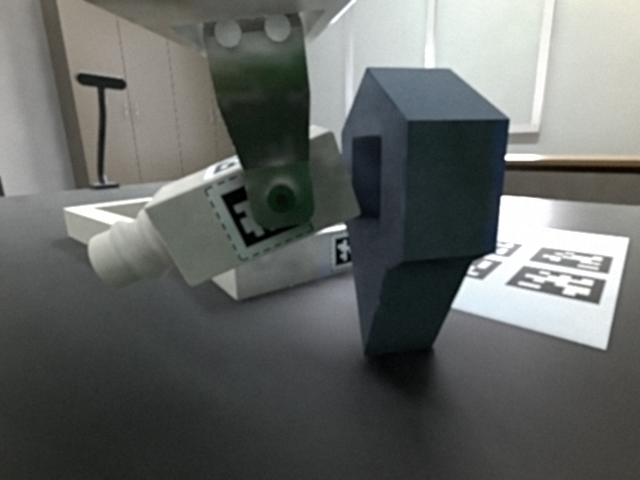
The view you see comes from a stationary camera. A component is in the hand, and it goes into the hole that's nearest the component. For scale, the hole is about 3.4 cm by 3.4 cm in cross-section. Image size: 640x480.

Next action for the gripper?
Tilt the component's back end 20° toward the top of the picture and 4° toward the viewer, pivoting on its leading end. Roll it 6° anticlockwise, as seen from its back end. Shift the component 6.2 mm toward the bottom of the picture. Then guide it straight in.

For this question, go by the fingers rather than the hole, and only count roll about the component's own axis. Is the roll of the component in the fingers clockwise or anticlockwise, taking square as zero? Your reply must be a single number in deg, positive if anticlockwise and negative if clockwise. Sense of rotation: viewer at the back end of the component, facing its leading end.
1

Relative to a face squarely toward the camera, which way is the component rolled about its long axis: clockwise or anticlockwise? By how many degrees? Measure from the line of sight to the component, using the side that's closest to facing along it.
14° clockwise

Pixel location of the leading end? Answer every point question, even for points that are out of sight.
x=336, y=166

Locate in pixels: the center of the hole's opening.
x=364, y=182

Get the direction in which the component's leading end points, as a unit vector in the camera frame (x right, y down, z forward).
[0.92, -0.39, 0.05]

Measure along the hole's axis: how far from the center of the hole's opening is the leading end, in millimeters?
10.6 mm

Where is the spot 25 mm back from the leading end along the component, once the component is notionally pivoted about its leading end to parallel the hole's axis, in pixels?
x=267, y=169

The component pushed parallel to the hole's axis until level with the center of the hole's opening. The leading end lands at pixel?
x=365, y=165
